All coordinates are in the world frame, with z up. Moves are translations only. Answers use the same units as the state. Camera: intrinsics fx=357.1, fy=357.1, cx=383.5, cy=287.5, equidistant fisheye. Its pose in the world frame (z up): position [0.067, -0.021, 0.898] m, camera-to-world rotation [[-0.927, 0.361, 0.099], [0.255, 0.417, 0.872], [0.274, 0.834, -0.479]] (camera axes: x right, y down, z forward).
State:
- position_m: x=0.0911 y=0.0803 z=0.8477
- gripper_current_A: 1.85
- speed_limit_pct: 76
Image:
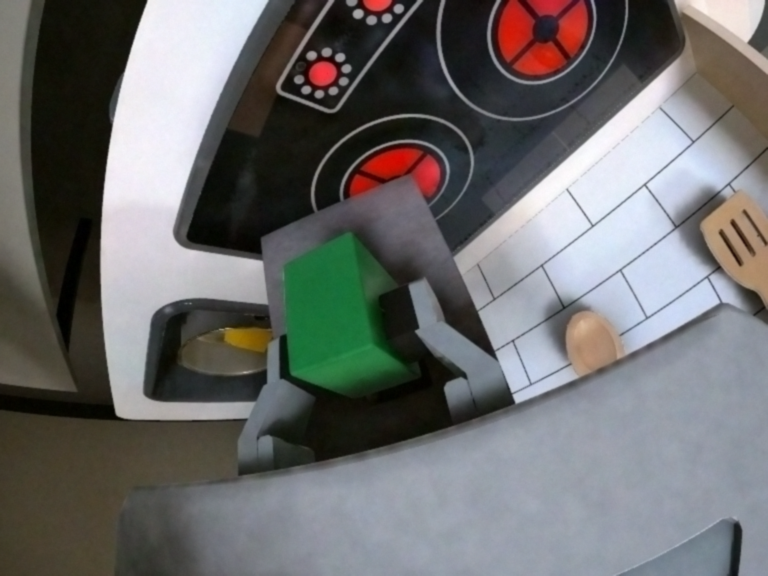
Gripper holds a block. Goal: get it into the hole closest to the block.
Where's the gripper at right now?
x=0.0911 y=0.0803 z=0.8477
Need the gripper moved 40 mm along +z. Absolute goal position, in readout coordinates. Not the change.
x=0.0911 y=0.0803 z=0.8877
